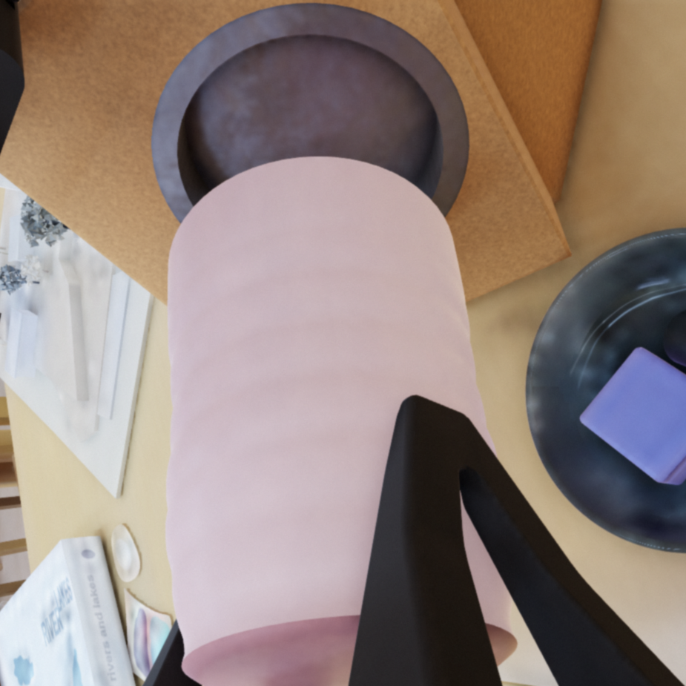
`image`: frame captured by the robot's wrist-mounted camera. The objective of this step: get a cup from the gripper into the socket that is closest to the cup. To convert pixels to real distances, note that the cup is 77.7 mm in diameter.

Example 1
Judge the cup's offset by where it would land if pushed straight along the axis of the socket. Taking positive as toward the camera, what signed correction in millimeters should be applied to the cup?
+9.5 mm
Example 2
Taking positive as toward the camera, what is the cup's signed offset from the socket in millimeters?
-9.5 mm
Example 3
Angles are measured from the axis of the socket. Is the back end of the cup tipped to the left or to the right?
right
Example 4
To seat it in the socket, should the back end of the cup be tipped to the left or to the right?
left
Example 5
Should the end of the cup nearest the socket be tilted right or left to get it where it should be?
right
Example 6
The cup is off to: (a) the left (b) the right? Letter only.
b
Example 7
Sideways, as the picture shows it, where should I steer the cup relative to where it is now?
Further left
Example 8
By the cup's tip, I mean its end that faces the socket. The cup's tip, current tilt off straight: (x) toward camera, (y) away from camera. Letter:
x
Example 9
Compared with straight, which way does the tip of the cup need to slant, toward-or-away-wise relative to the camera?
Away from the camera
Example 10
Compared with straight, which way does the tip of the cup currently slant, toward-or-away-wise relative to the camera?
Toward the camera
